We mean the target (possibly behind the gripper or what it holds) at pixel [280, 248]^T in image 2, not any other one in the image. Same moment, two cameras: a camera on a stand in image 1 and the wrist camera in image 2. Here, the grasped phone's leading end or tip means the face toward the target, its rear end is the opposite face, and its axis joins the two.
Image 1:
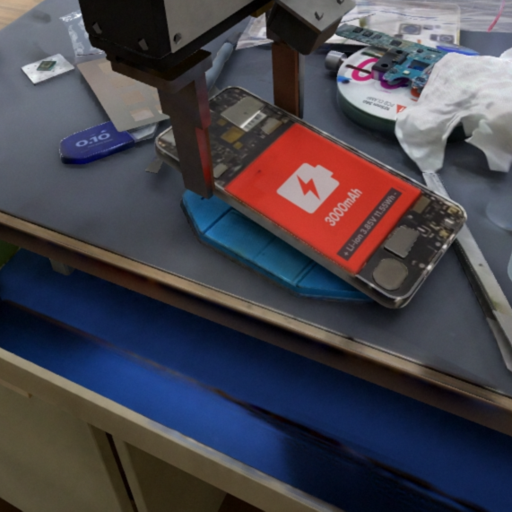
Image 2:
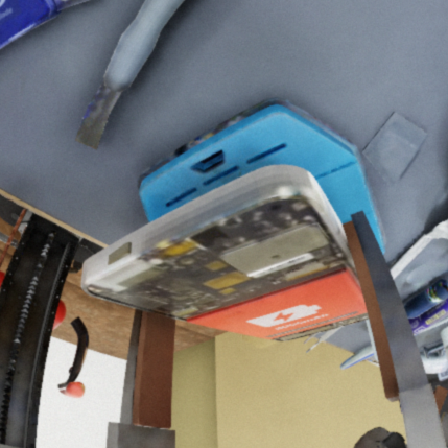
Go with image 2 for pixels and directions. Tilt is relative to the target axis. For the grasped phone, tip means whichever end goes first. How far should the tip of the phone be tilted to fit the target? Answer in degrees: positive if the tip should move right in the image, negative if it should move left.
+3°
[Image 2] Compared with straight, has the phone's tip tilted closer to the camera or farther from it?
Closer to the camera.
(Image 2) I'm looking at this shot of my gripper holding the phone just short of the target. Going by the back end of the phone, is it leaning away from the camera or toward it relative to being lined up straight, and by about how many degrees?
Away from the camera, 10°
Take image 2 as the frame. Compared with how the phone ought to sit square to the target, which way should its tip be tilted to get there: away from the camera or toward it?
Away from the camera
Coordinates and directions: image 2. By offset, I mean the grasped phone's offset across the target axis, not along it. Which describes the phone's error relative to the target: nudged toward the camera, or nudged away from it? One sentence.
It's nudged away from the camera.
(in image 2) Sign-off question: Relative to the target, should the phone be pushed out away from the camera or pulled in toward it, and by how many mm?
In toward the camera, 4 mm
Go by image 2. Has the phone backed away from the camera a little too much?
Yes
